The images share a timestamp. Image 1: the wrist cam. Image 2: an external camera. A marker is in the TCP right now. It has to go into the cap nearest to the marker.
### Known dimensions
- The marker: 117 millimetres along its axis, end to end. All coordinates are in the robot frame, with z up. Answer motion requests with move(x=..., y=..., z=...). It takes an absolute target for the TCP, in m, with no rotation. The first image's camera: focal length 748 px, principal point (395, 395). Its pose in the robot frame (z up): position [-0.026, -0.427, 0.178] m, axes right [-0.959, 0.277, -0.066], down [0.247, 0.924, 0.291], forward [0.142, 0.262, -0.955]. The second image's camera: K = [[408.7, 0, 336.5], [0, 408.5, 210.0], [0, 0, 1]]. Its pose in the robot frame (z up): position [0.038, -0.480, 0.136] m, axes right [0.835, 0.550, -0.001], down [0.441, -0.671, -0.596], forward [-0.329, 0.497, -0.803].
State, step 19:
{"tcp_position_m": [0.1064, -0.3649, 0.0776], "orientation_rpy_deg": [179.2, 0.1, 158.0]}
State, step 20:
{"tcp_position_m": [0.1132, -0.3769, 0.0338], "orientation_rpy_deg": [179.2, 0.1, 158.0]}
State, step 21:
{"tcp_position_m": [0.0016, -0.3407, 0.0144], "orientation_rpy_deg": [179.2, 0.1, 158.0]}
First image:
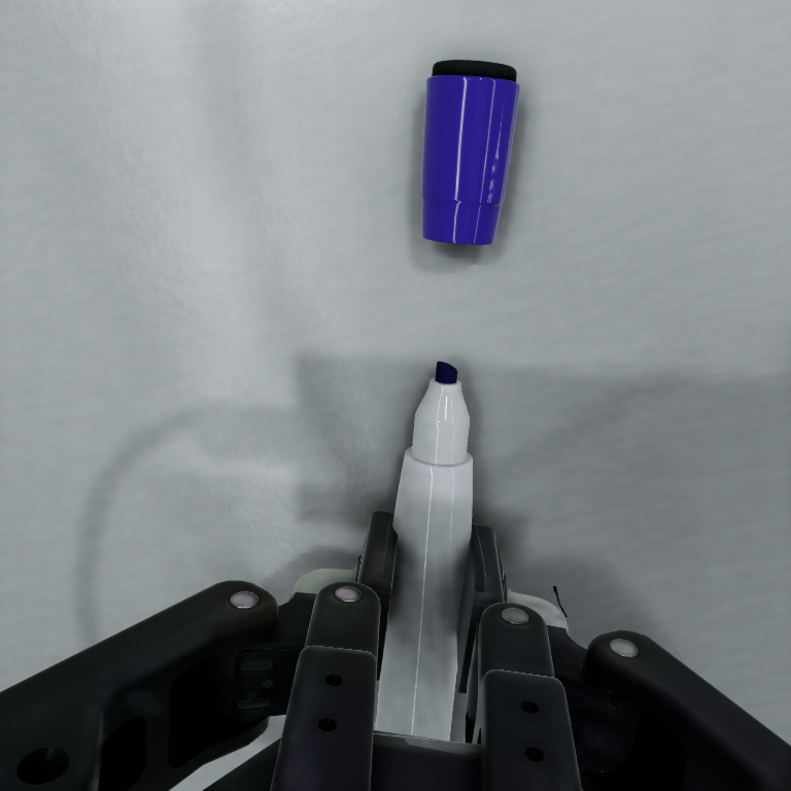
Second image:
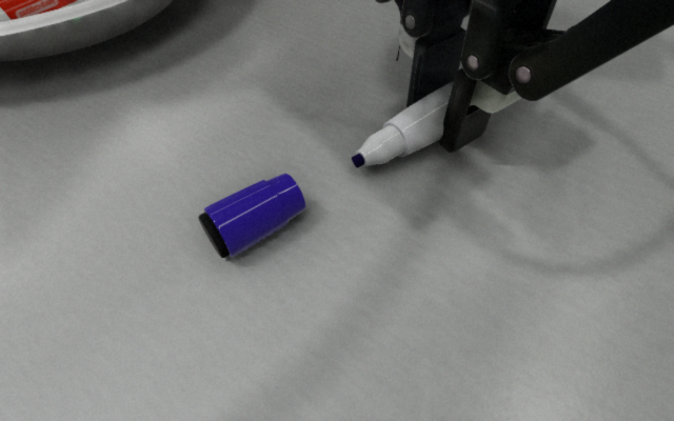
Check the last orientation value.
[179.2, 0.1, 158.0]

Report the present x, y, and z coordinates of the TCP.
[0.0016, -0.3407, 0.0144]

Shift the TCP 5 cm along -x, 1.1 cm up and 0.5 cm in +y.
move(x=-0.0484, y=-0.3357, z=0.0254)

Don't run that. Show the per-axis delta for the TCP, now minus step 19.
[-0.1048, 0.0242, -0.0632]
